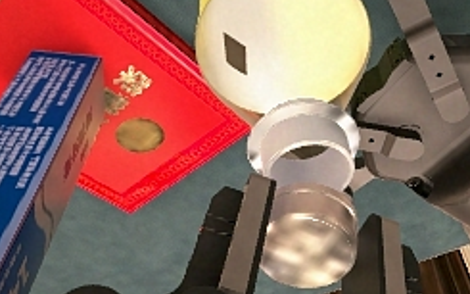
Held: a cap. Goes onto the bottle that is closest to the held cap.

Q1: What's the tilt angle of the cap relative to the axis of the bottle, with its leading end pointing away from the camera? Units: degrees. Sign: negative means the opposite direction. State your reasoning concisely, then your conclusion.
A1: If it were straight, the cap would be seen about 52° from end-on
It's seen about 42° from end-on
Its back end leans 52 - 42 = 10° toward the camera, so its leading end points away from the camera
So: +10

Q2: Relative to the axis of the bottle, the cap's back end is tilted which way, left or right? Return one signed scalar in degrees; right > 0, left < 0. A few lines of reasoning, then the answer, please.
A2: Leading end at (307,221)
10 mm back along its center line: (305,247)
If it were straight, that would be at (312,251)
The difference has a component of 6.0 px left
At about 3.82 px/mm, that's 6.0 / 3.82 = 1.6 mm
Its back end leans asin(1.6 / 10) = 9° that way, so its leading end points right
So: -9

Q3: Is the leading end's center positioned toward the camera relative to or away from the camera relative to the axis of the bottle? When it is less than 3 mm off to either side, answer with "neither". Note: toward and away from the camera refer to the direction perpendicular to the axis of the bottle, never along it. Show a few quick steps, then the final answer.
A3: Leading end at (307,221), bottle at (309,175)
Gap along the axis ≈ 5.4 mm
Pushed straight on, it lands at (304,207)
Its miss has a component of 30.4 px away from the camera
Scale that way ≈ 2.42 px/mm
Offset = 30.4 / 2.42 = 12.6 mm
So: Away

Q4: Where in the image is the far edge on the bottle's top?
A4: (314,205)

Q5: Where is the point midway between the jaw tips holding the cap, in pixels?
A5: (310,237)

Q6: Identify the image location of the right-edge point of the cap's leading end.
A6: (357,218)

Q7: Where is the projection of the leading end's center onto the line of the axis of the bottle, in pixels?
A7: (312,190)
